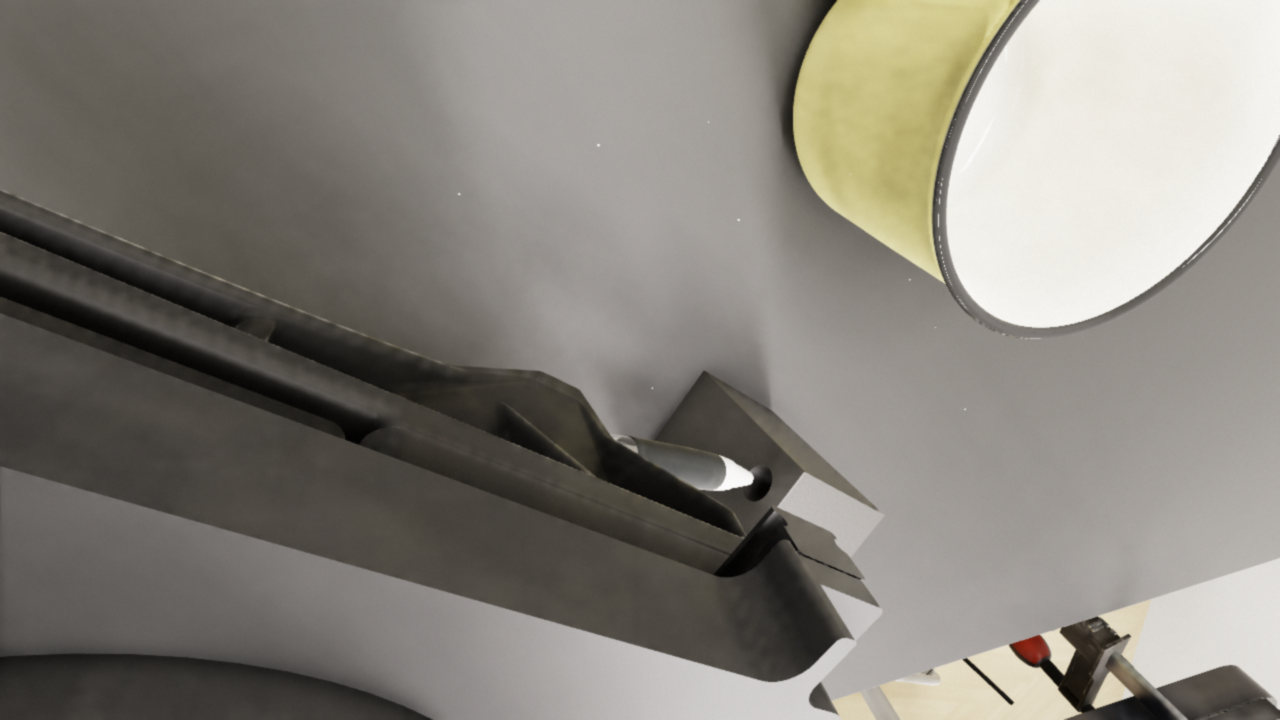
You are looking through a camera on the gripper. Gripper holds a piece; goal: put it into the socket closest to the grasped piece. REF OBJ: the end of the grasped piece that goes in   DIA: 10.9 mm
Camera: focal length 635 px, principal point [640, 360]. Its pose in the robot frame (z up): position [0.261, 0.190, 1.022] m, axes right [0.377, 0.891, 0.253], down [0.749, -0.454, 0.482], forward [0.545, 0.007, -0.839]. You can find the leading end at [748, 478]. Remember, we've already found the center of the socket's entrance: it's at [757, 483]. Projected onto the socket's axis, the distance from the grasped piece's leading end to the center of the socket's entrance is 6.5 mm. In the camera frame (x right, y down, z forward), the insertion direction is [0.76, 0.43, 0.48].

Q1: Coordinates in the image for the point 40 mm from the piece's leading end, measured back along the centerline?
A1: [661, 462]

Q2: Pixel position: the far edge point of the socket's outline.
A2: [745, 477]

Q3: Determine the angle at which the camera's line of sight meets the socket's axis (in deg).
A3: 47.2°

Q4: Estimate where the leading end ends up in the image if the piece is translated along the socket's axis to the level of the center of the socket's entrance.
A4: [762, 485]

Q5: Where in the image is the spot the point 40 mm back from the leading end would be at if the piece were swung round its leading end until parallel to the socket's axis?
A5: [649, 428]

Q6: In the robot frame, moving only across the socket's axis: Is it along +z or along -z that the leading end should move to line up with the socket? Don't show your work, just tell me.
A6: -z

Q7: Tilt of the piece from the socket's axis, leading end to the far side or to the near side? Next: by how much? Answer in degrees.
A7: Far side, 14.2°

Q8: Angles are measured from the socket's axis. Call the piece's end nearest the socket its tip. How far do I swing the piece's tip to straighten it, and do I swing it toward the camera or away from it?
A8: 14.2°, toward the camera

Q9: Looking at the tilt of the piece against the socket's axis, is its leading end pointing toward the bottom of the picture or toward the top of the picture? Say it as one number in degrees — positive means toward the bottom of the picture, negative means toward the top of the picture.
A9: -9.5

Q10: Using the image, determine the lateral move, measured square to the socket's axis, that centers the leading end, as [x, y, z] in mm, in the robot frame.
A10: [0.5, -0.9, -2.5]

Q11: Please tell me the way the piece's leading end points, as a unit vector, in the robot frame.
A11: [0.81, 0.52, -0.29]

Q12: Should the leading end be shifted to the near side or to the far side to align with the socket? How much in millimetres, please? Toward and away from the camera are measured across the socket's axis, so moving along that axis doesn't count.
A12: Far side, 2.7 mm

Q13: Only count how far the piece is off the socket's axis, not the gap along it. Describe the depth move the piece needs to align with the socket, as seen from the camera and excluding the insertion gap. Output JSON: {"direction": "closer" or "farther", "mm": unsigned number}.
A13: {"direction": "farther", "mm": 2.7}
